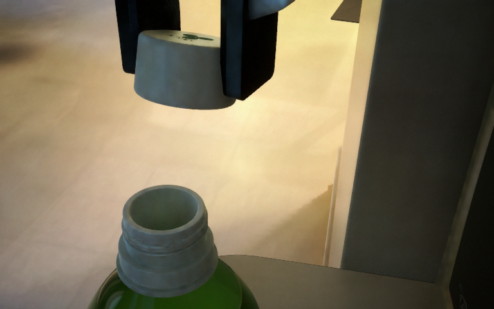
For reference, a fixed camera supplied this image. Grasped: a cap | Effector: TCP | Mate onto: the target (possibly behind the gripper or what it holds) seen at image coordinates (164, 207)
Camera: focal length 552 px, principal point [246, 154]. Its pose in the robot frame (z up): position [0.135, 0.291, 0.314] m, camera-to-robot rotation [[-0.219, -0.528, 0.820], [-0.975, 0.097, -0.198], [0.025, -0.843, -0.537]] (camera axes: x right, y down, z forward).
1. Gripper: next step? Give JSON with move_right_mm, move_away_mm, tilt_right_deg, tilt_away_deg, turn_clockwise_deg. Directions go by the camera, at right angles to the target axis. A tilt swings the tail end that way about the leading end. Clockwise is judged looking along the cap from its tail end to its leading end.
{"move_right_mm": -8.0, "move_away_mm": -12.3, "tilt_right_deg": -9, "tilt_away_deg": -13, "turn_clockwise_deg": 0}

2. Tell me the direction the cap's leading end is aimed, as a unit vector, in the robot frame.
[-0.21, 0.17, -0.96]

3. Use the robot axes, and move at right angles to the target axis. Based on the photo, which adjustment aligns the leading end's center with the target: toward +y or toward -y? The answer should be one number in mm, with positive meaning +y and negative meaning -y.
9

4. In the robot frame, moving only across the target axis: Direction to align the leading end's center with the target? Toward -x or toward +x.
-x

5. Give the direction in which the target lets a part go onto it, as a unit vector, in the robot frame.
[0.00, 0.00, -1.00]

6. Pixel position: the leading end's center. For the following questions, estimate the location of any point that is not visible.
[185, 97]

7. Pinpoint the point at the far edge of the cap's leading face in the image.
[181, 85]

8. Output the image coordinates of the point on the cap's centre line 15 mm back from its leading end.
[190, 46]

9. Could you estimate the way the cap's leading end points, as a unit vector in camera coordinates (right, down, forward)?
[-0.14, 0.94, 0.31]

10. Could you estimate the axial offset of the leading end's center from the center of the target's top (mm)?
31 mm

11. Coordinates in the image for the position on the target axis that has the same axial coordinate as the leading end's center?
[157, 118]

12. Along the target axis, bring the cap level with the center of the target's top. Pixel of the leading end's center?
[188, 182]
